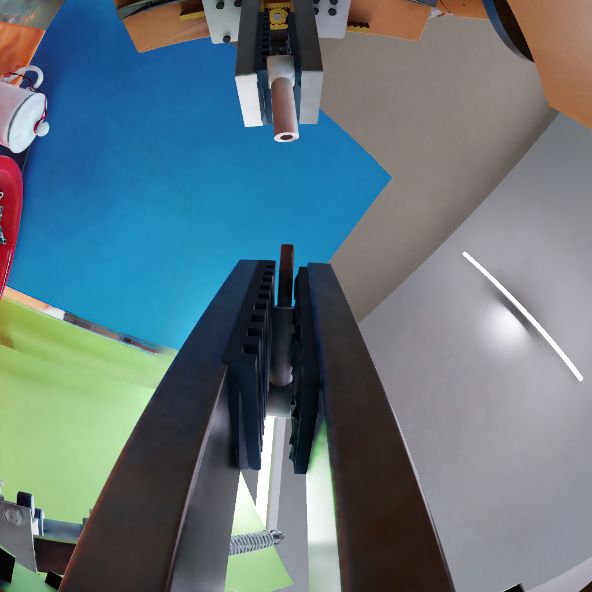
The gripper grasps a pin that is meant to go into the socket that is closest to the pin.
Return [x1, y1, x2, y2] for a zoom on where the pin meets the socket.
[120, 120, 480, 480]
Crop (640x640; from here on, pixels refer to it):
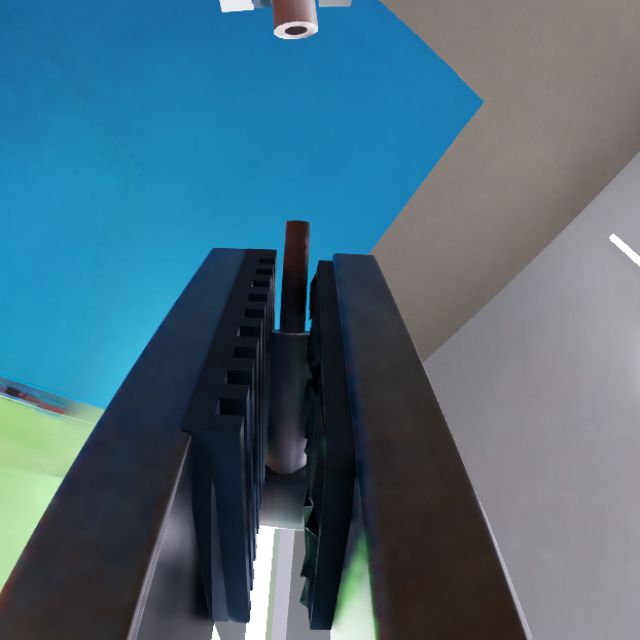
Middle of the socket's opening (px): [296, 29]
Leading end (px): [298, 219]
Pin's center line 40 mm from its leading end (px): [283, 506]
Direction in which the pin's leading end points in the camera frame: [0.06, -1.00, -0.07]
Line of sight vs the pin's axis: 84°
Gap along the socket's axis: 28.6 mm
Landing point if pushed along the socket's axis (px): [290, 23]

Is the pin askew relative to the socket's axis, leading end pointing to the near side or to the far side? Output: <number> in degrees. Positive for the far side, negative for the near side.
1

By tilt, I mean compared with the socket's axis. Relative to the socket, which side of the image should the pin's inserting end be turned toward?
Left

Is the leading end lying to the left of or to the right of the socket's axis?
Left

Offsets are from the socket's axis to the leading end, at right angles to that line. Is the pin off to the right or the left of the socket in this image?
The left

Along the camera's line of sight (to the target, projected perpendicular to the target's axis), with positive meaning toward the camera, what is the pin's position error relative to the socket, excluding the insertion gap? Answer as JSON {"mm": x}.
{"mm": 2.2}

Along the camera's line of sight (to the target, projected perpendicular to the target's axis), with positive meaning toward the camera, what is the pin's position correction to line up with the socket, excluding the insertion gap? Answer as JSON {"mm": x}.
{"mm": -2.2}
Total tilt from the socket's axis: 6°
